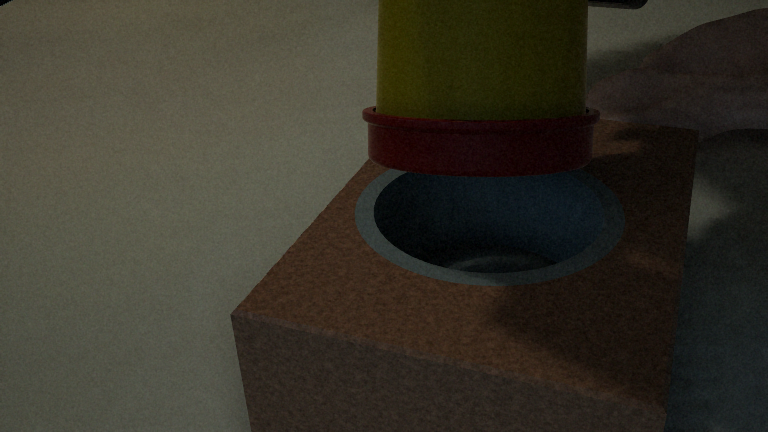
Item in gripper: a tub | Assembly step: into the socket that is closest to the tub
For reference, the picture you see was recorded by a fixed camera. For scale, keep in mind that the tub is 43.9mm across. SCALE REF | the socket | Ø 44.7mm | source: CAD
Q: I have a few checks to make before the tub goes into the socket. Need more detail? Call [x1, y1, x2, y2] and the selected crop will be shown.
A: [340, 0, 740, 400]
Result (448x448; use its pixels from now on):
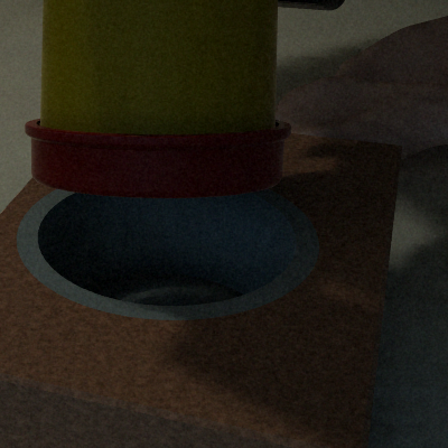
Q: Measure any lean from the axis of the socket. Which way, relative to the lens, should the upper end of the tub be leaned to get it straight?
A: Toward the lens
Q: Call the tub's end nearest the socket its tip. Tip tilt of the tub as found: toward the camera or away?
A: As found, the tip is tilted 18° toward the camera.
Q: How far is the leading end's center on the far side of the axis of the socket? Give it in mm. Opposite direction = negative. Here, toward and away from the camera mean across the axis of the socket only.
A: 0.3
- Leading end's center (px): (154, 178)
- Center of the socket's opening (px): (164, 232)
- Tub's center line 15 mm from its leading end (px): (156, 89)
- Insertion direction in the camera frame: [0.04, 0.86, 0.51]
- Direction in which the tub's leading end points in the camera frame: [0.00, 0.98, 0.22]
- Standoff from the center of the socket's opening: 10.4 mm
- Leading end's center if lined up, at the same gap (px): (166, 179)
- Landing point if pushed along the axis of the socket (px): (153, 231)
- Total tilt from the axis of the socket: 18°
